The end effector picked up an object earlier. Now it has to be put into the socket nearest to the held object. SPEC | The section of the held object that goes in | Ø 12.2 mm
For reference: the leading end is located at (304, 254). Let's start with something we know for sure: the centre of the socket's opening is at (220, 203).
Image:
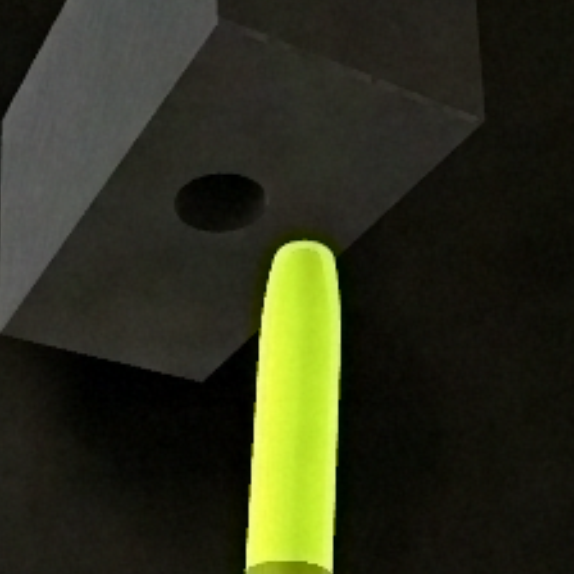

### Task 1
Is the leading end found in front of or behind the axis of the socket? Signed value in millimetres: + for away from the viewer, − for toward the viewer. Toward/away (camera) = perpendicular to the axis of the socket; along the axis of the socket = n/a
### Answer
-1
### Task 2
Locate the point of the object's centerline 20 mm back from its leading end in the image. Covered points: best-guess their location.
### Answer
(298, 375)
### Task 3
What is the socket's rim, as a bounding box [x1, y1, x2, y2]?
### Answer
[173, 173, 267, 232]
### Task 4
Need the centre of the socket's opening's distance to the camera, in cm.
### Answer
20.9 cm
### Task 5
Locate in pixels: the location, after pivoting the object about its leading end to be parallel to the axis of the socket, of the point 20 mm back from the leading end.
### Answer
(308, 374)
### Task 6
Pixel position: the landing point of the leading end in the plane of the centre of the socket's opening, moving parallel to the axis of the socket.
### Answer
(302, 195)
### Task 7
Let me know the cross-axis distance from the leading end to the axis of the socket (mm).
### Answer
13
